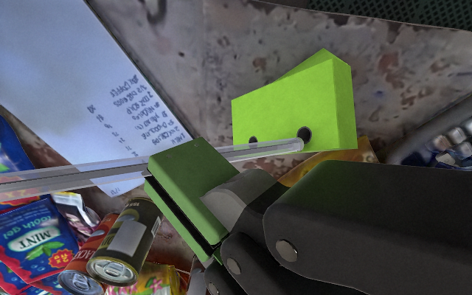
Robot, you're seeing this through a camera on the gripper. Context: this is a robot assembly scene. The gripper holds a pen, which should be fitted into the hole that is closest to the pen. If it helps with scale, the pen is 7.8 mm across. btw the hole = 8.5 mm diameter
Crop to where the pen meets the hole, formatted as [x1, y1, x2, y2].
[240, 100, 340, 200]
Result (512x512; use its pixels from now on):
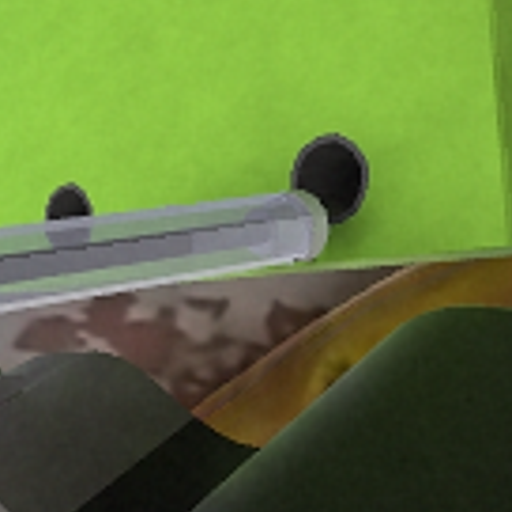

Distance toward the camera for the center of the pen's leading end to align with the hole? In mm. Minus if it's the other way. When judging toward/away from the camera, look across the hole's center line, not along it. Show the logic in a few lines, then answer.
Leading end at (304, 225), hole at (328, 179)
Gap along the axis ≈ 4.9 mm
Pushed straight in, it lands at (330, 225)
Its miss has a component of 5.0 px toward the camera
Scale that way ≈ 7.62 px/mm
Offset = 5.0 / 7.62 = 0.7 mm
Answer: -0.7

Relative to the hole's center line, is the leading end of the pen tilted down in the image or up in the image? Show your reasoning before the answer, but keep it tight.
Leading end at (304, 225)
30 mm back along its center line: (92, 256)
If it were straight, that would be at (109, 219)
The difference has a component of 38.7 px down in the image
At about 10.64 px/mm, that's 38.7 / 10.64 = 3.6 mm
Its rear end leans asin(3.6 / 30) = 7° that way, so its leading end points up in the image
Answer: up
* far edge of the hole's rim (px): (296, 178)
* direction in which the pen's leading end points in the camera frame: [0.83, -0.11, 0.55]
